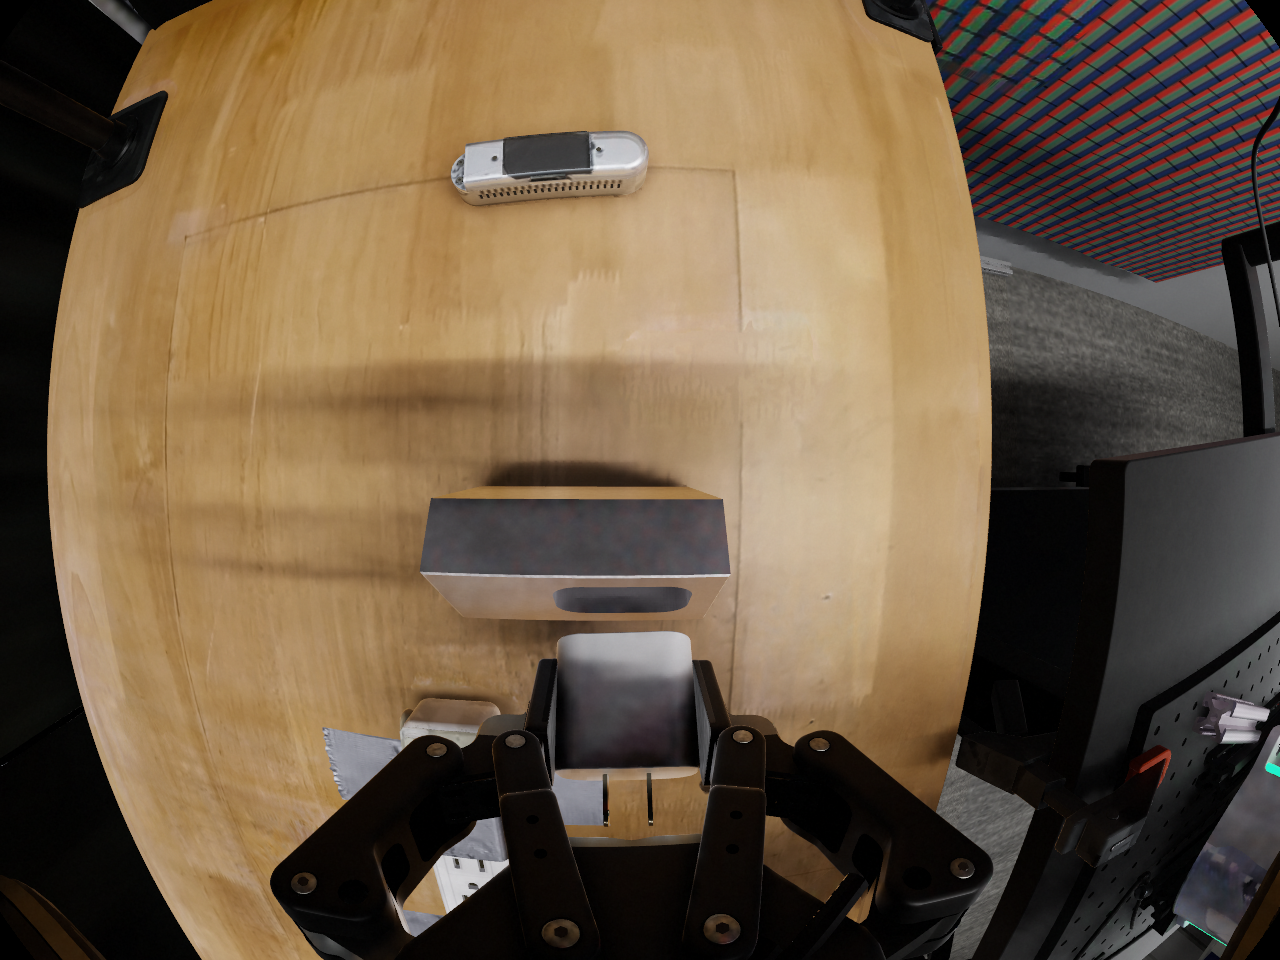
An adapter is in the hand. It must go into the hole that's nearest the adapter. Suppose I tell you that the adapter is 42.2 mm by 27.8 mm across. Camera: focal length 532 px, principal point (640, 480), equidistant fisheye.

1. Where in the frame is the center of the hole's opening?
(622, 601)
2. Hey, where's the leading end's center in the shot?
(624, 647)
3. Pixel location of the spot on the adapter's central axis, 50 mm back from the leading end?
(627, 801)
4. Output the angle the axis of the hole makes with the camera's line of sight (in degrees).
74°
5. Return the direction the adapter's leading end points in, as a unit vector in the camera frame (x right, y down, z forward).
[-0.03, -0.77, 0.63]
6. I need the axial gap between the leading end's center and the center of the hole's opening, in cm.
1.4 cm
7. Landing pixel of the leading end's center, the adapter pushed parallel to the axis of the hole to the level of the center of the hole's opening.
(623, 606)
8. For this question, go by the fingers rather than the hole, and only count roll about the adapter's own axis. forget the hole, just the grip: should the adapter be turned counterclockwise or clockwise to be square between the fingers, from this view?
clockwise
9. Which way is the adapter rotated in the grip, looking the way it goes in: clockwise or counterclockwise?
counterclockwise
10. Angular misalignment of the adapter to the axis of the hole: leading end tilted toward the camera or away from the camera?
away
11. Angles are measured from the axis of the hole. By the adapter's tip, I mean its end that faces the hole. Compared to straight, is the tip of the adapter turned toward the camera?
No
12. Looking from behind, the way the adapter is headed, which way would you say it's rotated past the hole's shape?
Counterclockwise.
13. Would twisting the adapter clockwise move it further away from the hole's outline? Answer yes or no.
No
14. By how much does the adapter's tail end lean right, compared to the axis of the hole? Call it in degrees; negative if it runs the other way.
0
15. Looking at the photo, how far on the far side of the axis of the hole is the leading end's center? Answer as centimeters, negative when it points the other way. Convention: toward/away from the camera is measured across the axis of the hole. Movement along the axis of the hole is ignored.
0.6
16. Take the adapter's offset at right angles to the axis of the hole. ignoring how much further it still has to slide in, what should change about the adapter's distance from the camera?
make it closer
